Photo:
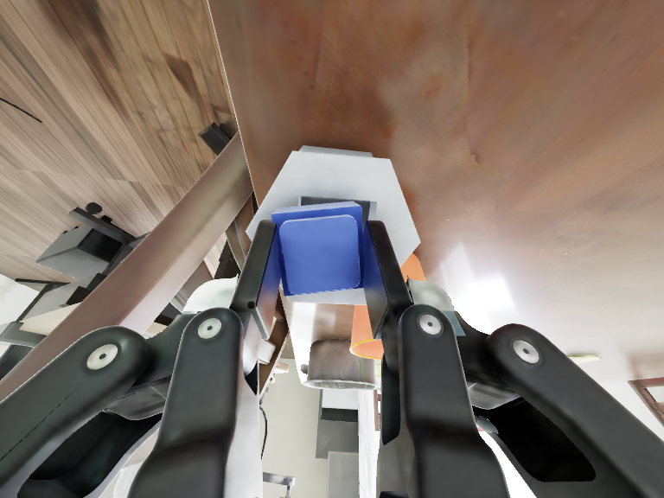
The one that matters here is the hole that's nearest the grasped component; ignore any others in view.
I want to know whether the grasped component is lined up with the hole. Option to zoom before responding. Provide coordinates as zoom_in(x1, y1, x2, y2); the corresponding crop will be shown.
zoom_in(220, 120, 440, 340)
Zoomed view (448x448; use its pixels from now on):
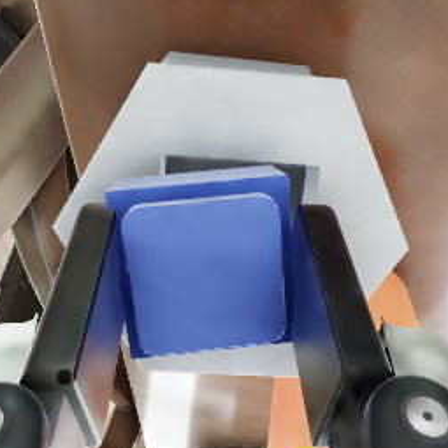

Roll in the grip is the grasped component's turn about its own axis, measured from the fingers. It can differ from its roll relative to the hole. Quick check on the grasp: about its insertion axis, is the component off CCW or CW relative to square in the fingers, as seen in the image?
CCW

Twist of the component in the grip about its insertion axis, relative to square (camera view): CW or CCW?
CCW

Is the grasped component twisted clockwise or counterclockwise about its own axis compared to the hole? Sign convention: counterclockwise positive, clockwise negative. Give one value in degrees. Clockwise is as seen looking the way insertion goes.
+9.0

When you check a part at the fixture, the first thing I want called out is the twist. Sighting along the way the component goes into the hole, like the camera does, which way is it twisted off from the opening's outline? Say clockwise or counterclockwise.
counterclockwise

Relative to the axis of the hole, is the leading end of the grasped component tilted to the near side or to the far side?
Far side

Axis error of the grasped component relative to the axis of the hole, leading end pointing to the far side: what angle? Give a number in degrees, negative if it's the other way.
+1.7

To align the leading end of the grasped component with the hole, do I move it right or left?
Right

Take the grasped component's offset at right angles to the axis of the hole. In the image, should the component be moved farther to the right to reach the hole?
Yes

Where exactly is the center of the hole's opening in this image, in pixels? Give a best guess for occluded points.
(234, 238)

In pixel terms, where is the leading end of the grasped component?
(204, 245)

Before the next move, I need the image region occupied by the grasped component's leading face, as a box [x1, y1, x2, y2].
[120, 164, 279, 319]

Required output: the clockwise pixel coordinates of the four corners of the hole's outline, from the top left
(160, 154), (320, 165), (301, 313), (155, 305)

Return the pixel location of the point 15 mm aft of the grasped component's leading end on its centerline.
(205, 264)

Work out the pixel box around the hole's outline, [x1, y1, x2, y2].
[155, 154, 320, 313]

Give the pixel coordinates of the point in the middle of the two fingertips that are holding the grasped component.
(209, 237)

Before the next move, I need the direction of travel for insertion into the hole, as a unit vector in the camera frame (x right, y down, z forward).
[-0.04, -0.31, 0.95]

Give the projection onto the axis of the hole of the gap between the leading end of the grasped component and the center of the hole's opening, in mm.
2.8

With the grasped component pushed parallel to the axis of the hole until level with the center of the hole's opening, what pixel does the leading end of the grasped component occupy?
(204, 241)

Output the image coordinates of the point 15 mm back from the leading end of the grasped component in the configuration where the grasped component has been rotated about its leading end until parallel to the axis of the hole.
(203, 267)
